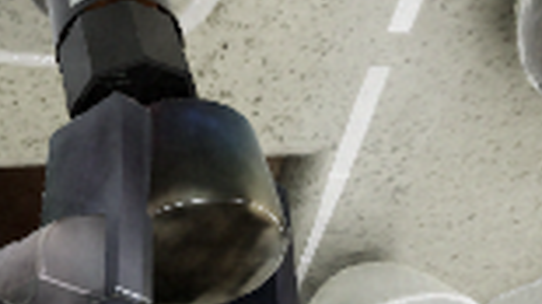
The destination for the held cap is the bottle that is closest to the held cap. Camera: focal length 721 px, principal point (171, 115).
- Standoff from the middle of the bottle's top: 11.9 mm
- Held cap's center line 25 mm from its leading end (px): (200, 262)

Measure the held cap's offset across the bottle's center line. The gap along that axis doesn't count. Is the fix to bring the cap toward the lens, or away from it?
Toward the lens, 4.2 mm.

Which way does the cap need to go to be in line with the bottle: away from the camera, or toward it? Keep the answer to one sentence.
It needs to go toward the camera.

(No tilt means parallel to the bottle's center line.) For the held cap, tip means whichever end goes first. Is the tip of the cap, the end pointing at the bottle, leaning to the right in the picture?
Yes

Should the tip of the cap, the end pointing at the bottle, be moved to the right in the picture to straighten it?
No
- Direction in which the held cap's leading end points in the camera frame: [-0.17, -0.68, 0.71]
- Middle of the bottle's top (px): (137, 112)

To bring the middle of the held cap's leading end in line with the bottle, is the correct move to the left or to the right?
Left

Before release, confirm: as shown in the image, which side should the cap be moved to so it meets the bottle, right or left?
Left

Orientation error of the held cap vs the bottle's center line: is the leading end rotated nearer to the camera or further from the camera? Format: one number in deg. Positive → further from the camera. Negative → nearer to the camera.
-2
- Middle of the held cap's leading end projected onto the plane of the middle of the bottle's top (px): (163, 120)
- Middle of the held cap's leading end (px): (175, 159)
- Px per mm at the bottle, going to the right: 4.8
